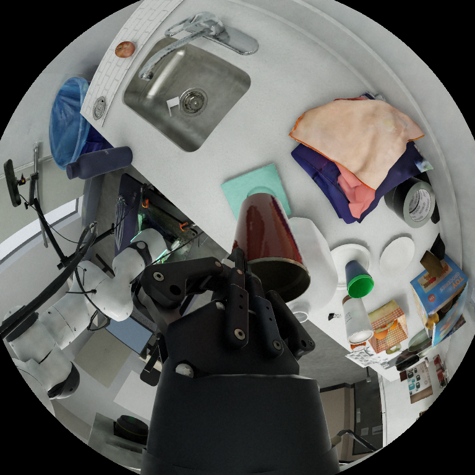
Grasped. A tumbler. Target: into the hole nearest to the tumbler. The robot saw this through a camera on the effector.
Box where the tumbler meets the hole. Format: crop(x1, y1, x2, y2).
crop(140, 130, 350, 340)
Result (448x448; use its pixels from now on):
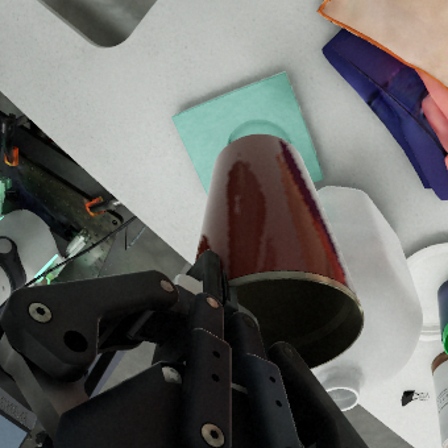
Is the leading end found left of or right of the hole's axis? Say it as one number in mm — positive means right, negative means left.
6.3
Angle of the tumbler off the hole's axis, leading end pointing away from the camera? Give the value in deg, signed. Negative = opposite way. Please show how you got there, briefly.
Leading end at [258, 173]
50 mm back along its center line: [263, 216]
If it were straight, that would be at [249, 200]
The difference has a component of 10.7 px away from the camera
At about 1.41 px/mm, that's 10.7 / 1.41 = 7.6 mm
Its rear end leans asin(7.6 / 50) = 9° that way, so its leading end points towards the camera
Final answer: -9
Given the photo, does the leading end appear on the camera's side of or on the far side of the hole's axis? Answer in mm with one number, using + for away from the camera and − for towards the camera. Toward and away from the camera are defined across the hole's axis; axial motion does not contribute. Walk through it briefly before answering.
Leading end at [258, 173], hole at [259, 152]
Gap along the axis ≈ 145.2 mm
Pushed straight in, it lands at [274, 129]
Its miss has a component of 26.8 px towards the camera
Scale that way ≈ 0.85 px/mm
Offset = 26.8 / 0.85 = 31.5 mm
Final answer: -31.5
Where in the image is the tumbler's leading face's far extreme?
[243, 207]
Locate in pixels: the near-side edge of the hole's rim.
[270, 121]
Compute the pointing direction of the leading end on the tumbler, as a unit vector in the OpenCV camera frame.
[0.05, -0.66, 0.75]
